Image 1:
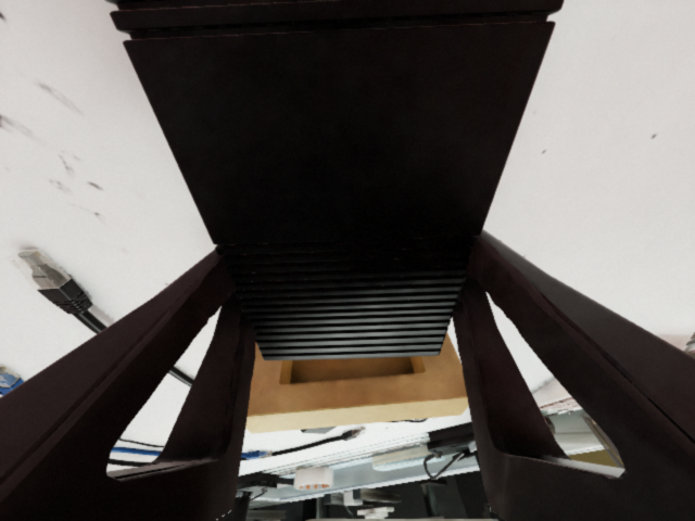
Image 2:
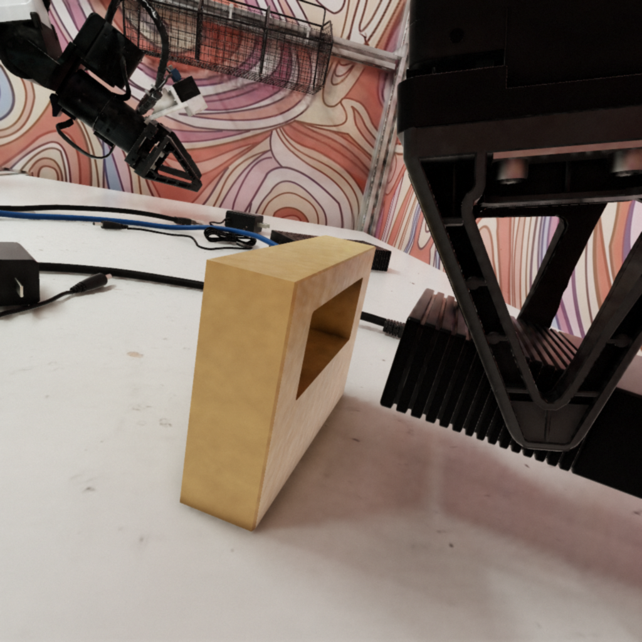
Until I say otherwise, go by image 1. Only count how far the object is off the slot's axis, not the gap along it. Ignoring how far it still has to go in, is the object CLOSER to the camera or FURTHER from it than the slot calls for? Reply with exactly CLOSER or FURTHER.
CLOSER

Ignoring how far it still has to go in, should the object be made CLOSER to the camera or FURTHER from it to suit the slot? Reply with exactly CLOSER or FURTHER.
FURTHER

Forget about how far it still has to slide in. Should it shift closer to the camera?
No

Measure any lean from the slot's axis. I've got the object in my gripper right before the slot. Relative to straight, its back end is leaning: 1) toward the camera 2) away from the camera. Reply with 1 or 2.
2

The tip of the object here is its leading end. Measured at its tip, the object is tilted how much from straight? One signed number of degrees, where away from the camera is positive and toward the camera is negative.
-3°

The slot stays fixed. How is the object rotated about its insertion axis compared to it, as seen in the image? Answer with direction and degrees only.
clockwise 3 degrees

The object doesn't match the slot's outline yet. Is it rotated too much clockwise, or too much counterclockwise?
It's rotated too much clockwise.

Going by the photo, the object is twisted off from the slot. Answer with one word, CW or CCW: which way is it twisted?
CW
